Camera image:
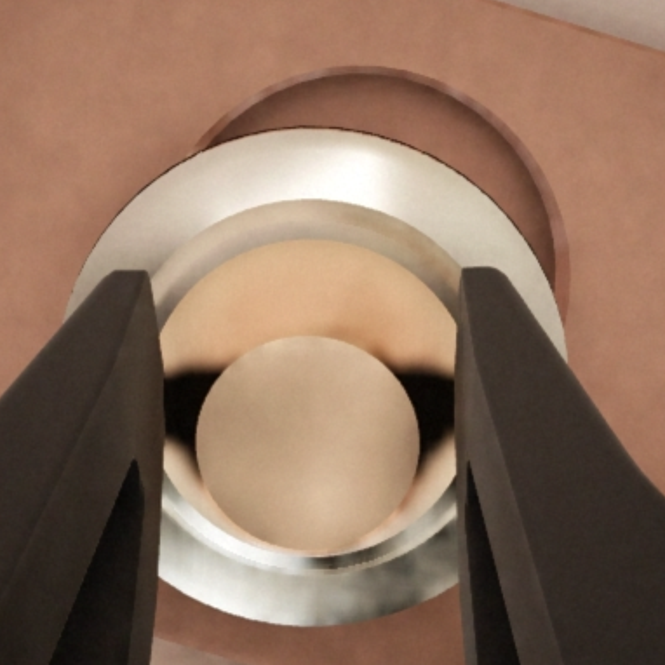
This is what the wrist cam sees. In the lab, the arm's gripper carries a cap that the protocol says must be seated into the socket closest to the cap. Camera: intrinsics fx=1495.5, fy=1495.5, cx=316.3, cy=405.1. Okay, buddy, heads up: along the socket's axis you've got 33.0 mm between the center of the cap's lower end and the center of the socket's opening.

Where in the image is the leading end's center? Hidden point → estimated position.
(312, 382)

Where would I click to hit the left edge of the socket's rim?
(148, 280)

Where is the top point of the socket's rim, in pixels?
(359, 65)

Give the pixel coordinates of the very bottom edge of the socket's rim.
(358, 488)

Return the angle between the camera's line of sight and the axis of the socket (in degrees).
4 degrees

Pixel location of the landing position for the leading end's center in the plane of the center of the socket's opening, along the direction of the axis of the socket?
(319, 342)

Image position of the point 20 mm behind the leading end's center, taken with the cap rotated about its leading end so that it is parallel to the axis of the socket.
(305, 416)

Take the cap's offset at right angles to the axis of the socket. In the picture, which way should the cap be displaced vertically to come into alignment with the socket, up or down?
Up

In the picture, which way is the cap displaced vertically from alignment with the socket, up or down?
Down

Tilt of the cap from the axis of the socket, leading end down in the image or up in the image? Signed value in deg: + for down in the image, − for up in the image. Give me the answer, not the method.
-6

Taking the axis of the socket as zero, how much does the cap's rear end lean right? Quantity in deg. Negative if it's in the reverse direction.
0
